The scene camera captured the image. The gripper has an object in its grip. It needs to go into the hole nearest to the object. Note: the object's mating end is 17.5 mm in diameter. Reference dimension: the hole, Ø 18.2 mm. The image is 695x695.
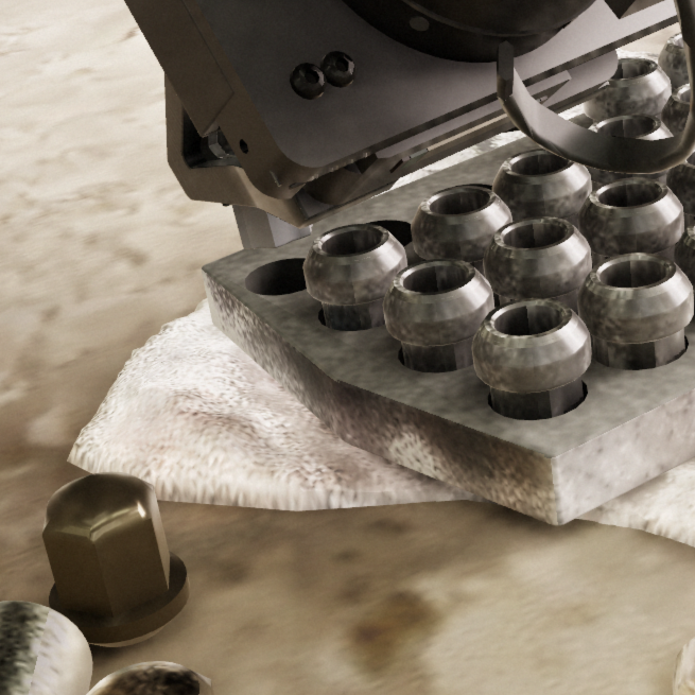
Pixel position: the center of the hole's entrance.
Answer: (285, 276)
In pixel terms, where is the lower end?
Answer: (278, 236)
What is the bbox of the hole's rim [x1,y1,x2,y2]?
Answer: [244, 258, 326, 295]
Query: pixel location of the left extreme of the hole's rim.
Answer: (244, 284)
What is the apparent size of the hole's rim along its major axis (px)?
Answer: 83 px
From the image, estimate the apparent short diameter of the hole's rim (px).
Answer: 34 px
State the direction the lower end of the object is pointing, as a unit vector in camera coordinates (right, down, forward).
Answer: [0.23, 0.91, 0.35]
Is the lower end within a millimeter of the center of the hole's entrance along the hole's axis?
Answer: No
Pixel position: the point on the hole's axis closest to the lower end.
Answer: (278, 237)
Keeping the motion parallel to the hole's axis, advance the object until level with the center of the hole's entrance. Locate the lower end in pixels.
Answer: (286, 276)
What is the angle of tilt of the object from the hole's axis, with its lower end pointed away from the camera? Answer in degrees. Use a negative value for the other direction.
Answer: -7.0
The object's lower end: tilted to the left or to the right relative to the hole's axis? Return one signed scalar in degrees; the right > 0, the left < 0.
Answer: +4.1
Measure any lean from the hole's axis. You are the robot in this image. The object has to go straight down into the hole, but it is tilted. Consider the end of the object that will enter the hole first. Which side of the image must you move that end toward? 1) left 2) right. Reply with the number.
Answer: 1
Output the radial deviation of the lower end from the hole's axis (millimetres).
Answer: 0.2 mm
